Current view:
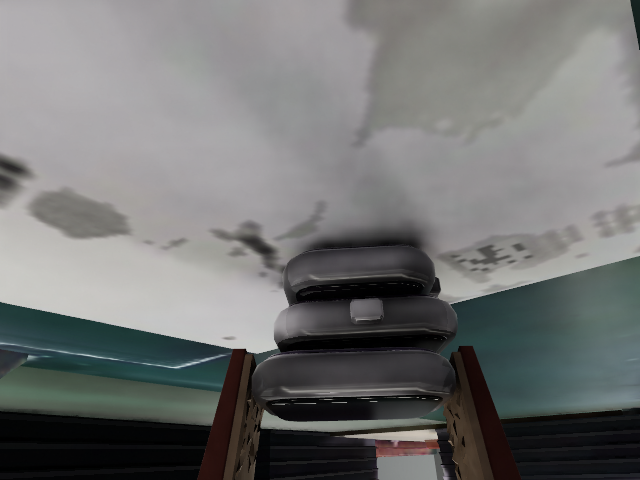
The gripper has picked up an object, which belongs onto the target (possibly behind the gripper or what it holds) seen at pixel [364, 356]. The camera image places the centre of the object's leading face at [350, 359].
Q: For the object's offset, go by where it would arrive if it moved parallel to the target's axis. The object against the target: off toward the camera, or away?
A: toward the camera
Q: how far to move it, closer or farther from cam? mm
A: farther, 5 mm
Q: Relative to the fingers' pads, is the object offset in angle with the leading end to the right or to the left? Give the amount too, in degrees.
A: Left, 1°
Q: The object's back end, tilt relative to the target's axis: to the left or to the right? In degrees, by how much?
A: Left, 1°
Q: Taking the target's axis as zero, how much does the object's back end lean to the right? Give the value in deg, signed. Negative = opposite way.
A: -1
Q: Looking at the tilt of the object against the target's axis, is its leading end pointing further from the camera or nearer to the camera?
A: Further
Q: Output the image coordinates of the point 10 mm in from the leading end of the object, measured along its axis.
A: [352, 396]
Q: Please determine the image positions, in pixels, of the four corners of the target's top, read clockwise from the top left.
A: [282, 345], [454, 336], [428, 365], [296, 371]
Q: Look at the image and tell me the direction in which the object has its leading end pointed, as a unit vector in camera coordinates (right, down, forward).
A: [-0.02, -0.87, 0.49]
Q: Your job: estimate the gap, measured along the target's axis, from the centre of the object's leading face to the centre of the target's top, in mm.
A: 2 mm
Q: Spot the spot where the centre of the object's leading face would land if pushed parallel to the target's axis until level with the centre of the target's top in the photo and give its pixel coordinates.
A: [350, 353]
